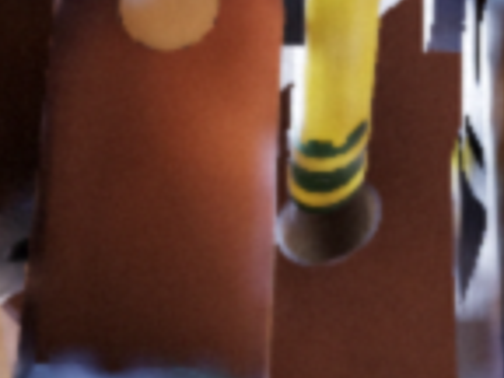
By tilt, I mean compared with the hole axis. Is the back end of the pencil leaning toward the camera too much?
Yes

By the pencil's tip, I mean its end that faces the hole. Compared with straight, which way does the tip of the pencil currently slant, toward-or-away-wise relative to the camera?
Away from the camera

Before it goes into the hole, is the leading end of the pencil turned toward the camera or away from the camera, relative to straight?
away

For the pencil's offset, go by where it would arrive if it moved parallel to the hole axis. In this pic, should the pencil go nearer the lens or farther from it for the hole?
Farther
